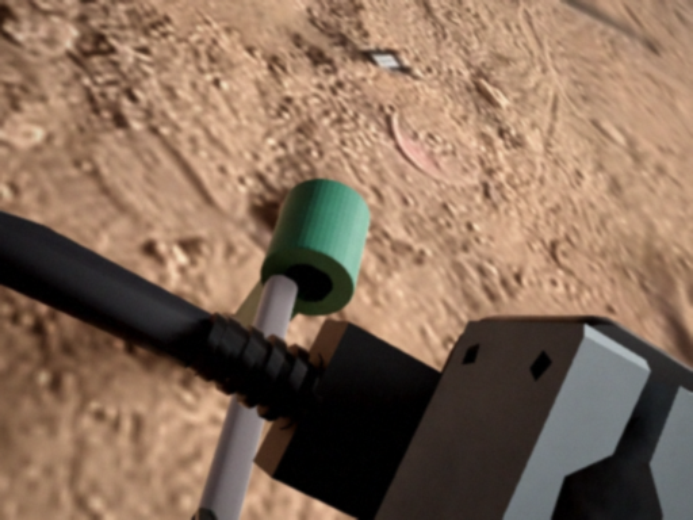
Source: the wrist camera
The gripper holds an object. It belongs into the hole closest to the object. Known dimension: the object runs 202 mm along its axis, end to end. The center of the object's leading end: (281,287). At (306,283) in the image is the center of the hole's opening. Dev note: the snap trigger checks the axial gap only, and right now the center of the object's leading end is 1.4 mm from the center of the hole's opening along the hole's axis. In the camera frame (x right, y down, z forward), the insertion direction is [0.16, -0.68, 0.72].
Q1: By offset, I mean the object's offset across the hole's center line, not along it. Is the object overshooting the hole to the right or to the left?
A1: left
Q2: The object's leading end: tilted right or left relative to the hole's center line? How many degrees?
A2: left, 1.4 deg
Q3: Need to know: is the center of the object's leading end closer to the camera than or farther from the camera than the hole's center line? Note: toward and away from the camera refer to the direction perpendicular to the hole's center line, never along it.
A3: farther
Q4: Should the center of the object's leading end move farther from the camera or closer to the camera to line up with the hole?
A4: closer
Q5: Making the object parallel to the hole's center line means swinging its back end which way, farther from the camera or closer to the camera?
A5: farther
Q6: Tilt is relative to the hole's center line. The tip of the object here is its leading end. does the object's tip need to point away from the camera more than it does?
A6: no
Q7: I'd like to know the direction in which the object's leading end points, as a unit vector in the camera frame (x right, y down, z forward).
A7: [0.12, -0.64, 0.76]
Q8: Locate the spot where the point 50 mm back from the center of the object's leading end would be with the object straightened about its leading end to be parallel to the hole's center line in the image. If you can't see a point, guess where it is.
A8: (239,421)
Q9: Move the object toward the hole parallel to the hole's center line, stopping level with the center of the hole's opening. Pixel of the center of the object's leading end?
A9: (282,284)
